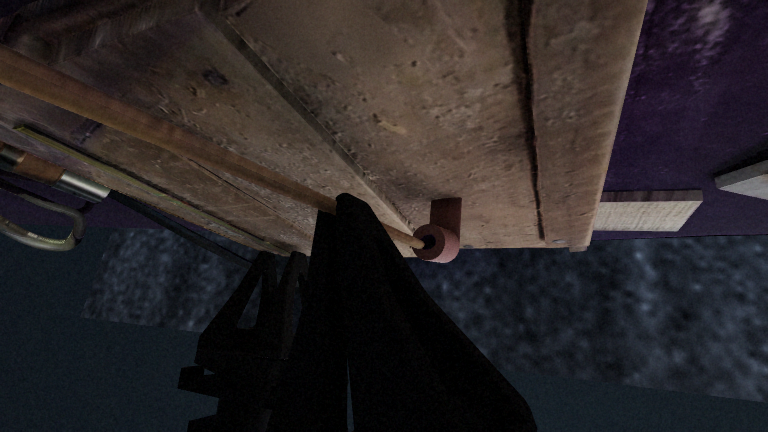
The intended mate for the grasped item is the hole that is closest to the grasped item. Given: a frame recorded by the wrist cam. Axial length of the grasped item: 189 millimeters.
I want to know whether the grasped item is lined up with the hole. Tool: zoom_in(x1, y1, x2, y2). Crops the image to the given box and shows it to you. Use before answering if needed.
zoom_in(370, 200, 470, 300)
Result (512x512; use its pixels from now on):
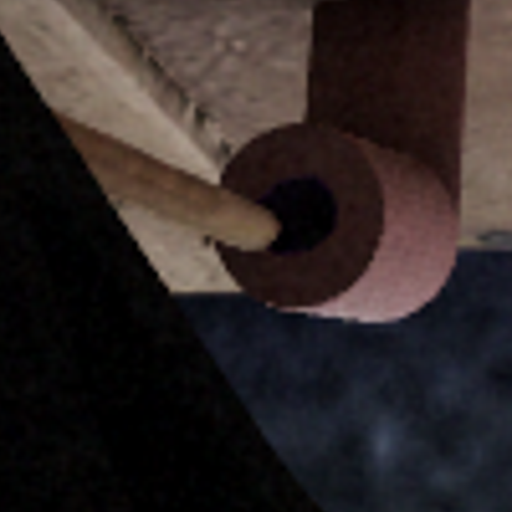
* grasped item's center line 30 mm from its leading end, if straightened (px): (94, 194)
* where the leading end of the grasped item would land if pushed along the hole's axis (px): (282, 235)
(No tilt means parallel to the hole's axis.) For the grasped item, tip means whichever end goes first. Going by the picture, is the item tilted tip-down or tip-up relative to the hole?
tip-down
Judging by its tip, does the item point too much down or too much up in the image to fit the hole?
down
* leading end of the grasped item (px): (256, 230)
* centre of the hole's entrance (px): (295, 215)
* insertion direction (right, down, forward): [0.47, 0.15, 0.87]
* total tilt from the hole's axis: 4 deg
